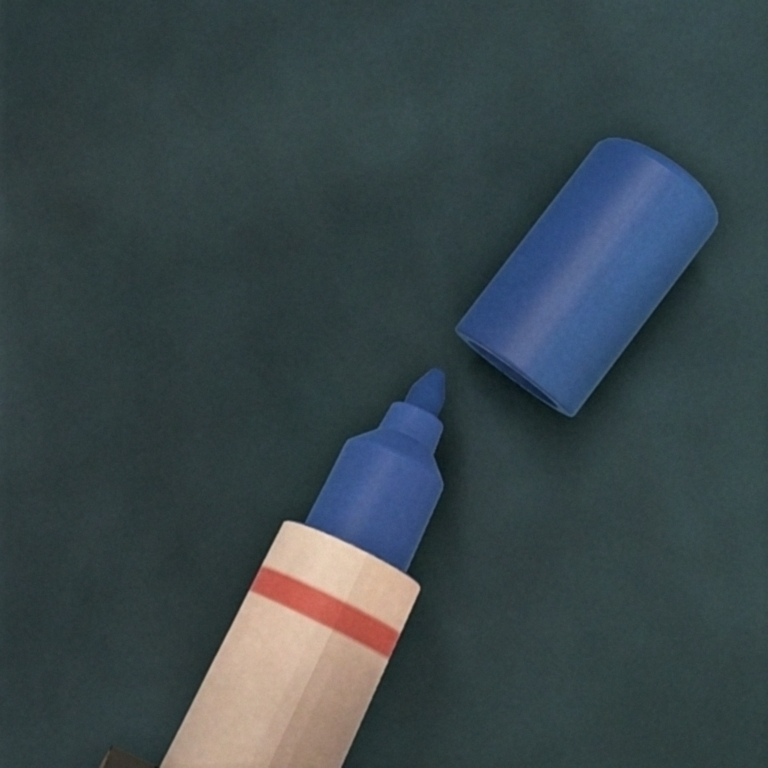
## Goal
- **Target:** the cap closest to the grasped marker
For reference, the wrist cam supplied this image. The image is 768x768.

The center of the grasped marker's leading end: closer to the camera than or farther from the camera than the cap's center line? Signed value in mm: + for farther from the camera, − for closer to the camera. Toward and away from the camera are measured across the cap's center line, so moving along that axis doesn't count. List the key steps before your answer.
Leading end at (439, 370), cap at (512, 373)
Gap along the axis ≈ 5.4 mm
Pushed straight in, it lands at (465, 336)
Its miss has a component of 1.4 px closer to the camera
Scale that way ≈ 0.57 px/mm
Offset = 1.4 / 0.57 = 2.5 mm
=> -2.5
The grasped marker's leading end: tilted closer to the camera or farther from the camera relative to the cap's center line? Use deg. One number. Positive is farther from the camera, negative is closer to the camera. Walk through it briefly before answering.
If it were straight, the grasped marker would be seen about 89° from end-on
It's seen about 71° from end-on
Its tail end leans 89 - 71 = 18° closer to the camera, so its leading end points farther from the camera
=> 18
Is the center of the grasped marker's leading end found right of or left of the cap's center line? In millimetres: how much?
7.7 mm left
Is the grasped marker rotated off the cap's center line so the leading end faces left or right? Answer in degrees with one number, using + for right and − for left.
-12
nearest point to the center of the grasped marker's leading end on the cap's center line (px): (486, 407)
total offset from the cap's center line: 8.1 mm
